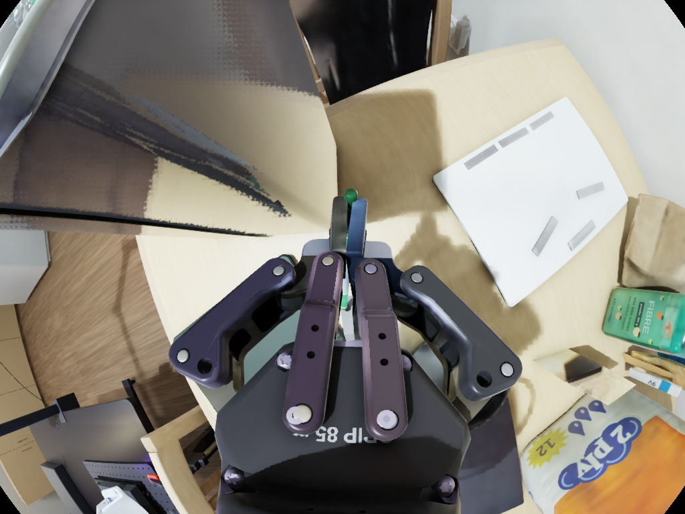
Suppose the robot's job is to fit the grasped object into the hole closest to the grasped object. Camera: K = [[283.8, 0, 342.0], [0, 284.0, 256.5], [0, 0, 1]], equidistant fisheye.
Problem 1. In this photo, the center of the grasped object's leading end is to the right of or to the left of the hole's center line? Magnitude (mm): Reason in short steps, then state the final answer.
Leading end at x=343, y=310, hole at x=347, y=307
Gap along the axis ≈ 3.0 mm
Pushed straight in, it lands at x=343, y=311
Its miss has a component of 4.6 px left
Scale that way ≈ 0.93 px/mm
Offset = 4.6 / 0.93 = 4.9 mm
Answer: Left, 4.9 mm
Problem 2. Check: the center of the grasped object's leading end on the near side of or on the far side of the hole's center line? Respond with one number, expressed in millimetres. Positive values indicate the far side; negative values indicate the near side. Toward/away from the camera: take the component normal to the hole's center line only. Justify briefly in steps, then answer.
Leading end at x=343, y=310, hole at x=347, y=307
Gap along the axis ≈ 3.0 mm
Pushed straight in, it lands at x=343, y=311
Its miss has a component of 2.5 px to the near side
Scale that way ≈ 0.85 px/mm
Offset = 2.5 / 0.85 = 2.9 mm
Answer: -2.9
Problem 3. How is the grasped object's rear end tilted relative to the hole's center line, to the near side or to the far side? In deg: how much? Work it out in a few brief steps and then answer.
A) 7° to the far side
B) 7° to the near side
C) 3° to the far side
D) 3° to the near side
Leading end at x=343, y=310
50 mm back along its center line: x=344, y=294
If it were straight, that would be at x=337, y=289
The difference has a component of 6.1 px to the near side
At about 0.98 px/mm, that's 6.1 / 0.98 = 6.2 mm
Its rear end leans asin(6.2 / 50) = 7° that way, so its leading end points to the far side
Answer: B
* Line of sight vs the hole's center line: 24°
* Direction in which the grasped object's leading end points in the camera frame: [-0.02, 0.47, 0.88]
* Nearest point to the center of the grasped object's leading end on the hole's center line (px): x=347, y=306
